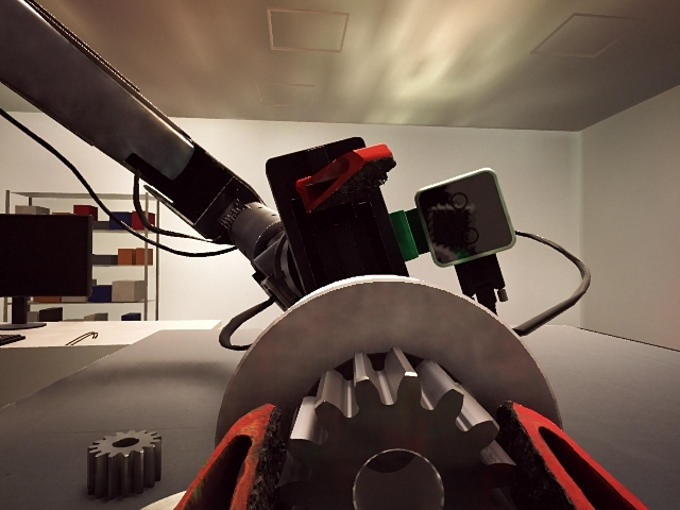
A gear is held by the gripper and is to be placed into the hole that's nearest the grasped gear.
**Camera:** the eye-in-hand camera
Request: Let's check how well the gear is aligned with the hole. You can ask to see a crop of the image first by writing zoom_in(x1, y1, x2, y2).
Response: zoom_in(170, 150, 530, 510)
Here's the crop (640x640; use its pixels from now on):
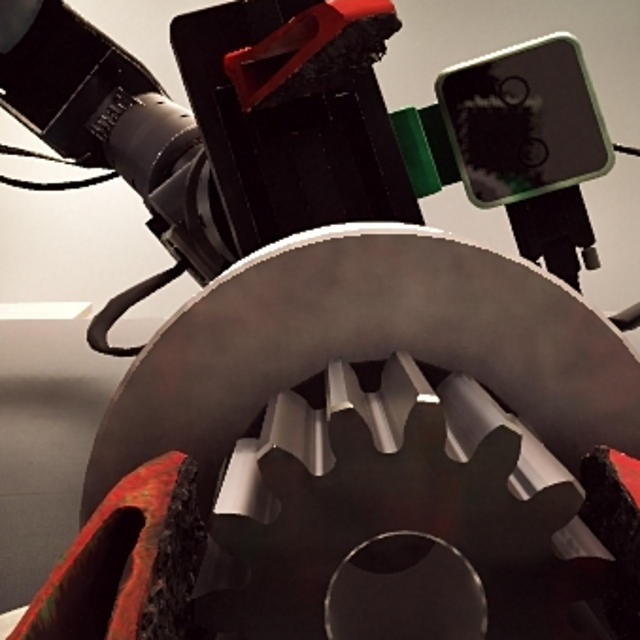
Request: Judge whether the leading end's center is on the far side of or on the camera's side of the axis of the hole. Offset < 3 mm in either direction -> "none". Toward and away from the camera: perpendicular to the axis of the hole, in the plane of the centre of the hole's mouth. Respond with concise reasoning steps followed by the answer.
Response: Leading end at [383, 513], hole at [389, 540]
Gap along the axis ≈ 0.8 mm
Pushed straight in, it lands at [382, 511]
Its miss has a component of 29.9 px towards the camera
Scale that way ≈ 7.7 px/mm
Offset = 29.9 / 7.7 = 3.9 mm
So: camera's side
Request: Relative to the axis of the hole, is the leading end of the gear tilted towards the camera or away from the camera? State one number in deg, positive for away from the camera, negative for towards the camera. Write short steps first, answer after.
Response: If it were straight, the gear would be seen about 22° from end-on
It's seen about 21° from end-on
Its rear end leans 22 - 21 = 1° towards the camera, so its leading end points away from the camera
So: 1
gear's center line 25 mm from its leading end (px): [405, 612]
